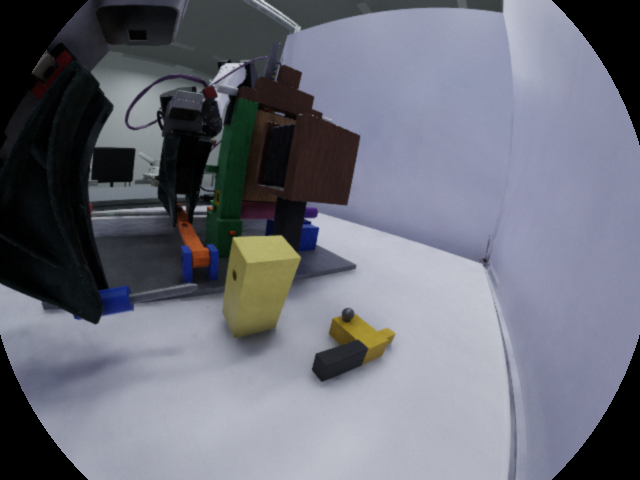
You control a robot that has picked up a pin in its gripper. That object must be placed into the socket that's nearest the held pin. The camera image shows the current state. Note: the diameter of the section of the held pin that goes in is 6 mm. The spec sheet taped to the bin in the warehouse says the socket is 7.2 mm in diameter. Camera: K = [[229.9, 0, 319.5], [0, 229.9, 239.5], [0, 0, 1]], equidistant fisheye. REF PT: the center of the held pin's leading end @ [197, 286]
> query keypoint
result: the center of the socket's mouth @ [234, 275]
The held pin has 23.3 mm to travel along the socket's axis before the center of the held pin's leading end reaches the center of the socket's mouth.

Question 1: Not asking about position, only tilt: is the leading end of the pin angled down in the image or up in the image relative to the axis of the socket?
up

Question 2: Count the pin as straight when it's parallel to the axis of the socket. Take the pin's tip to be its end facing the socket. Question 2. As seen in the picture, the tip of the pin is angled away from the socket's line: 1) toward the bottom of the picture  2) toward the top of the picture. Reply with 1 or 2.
2

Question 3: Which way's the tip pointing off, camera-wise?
Toward the camera.

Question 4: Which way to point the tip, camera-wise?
Away from the camera.

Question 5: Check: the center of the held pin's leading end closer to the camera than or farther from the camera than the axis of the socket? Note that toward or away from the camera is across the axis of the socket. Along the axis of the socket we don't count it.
farther

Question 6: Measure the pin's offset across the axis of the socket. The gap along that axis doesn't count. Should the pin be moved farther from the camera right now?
No
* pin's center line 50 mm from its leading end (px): [120, 300]
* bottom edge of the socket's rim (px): [235, 280]
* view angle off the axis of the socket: 70°
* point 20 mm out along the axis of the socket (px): [203, 278]
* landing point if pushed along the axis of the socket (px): [233, 281]
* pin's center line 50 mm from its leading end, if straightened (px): [117, 293]
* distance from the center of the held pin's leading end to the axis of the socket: 0.0061 m
